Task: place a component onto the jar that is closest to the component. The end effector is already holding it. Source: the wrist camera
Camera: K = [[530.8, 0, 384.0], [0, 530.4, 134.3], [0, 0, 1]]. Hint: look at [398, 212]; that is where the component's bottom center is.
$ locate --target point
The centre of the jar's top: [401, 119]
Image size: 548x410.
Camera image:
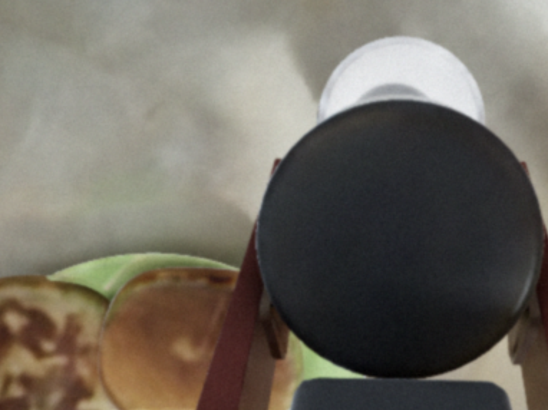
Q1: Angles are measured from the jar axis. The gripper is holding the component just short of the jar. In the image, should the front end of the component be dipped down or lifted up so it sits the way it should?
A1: down

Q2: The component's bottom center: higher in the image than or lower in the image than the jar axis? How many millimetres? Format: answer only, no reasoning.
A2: 21.0 mm lower

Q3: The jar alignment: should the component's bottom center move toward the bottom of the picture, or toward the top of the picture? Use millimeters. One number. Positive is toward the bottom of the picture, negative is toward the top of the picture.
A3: -21.0

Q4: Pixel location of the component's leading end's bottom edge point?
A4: [398, 324]

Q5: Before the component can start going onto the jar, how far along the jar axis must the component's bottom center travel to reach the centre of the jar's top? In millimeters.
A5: Can't tell exactly when looking along the axis: about 7 to 21 mm. A side view would settle it.

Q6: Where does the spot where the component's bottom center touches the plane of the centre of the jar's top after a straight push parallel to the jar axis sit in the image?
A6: [395, 203]

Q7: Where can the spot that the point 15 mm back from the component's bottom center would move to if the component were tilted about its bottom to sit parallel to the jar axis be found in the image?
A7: [401, 221]

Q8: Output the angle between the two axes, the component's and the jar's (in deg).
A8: 8.7
